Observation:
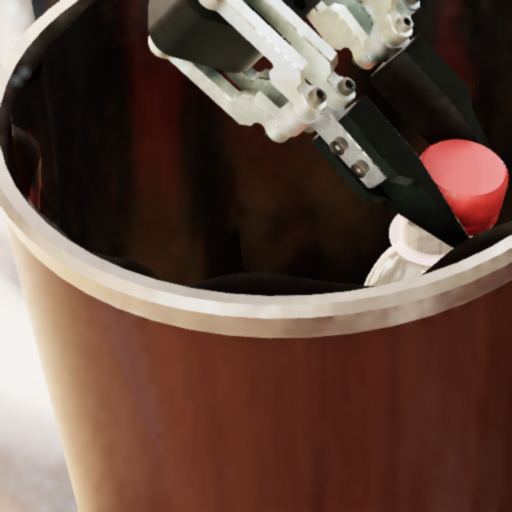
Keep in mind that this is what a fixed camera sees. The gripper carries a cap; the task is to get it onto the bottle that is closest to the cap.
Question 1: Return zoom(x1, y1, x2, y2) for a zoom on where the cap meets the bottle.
zoom(282, 160, 512, 390)
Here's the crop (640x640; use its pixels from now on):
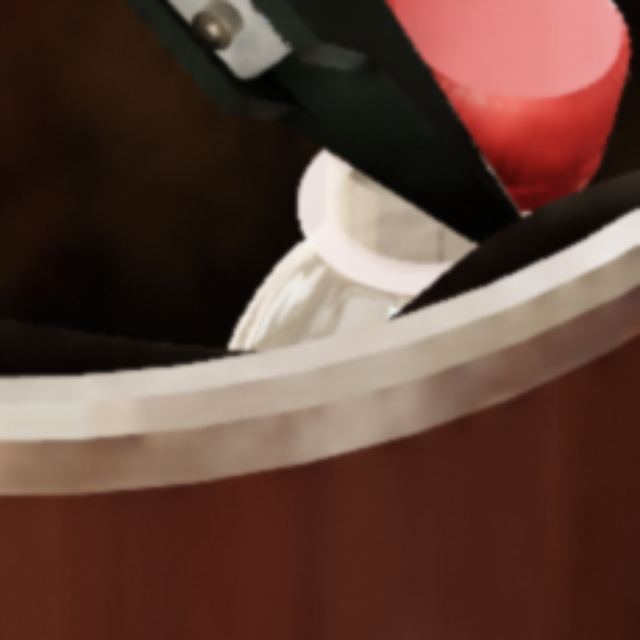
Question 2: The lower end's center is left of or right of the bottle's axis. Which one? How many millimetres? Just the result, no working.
6.1 mm right
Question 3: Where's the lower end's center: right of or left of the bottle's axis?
right
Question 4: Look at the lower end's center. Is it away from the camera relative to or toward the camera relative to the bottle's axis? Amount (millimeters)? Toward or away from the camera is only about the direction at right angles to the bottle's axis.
5.8 mm toward
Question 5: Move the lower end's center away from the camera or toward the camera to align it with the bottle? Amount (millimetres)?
5.8 mm away
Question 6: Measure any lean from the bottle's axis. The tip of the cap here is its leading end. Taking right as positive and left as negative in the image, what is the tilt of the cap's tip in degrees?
-9.3°
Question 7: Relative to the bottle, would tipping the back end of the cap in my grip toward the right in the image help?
No
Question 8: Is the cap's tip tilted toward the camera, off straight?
No.
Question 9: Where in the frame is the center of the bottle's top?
(427, 198)
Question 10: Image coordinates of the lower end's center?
(479, 125)
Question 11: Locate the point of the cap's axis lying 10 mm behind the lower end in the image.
(495, 65)
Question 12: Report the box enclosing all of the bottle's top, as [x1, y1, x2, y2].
[299, 115, 556, 286]
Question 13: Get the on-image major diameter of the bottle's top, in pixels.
257
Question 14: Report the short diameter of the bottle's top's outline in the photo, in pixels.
171
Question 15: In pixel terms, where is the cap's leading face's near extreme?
(476, 212)
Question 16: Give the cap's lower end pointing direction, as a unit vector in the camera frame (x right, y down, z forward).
[-0.09, 0.69, 0.72]
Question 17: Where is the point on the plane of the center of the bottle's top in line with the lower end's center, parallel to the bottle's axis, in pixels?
(475, 231)
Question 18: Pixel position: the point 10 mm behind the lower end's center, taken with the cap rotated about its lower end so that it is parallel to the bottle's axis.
(481, 62)
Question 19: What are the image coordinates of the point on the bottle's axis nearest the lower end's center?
(430, 92)
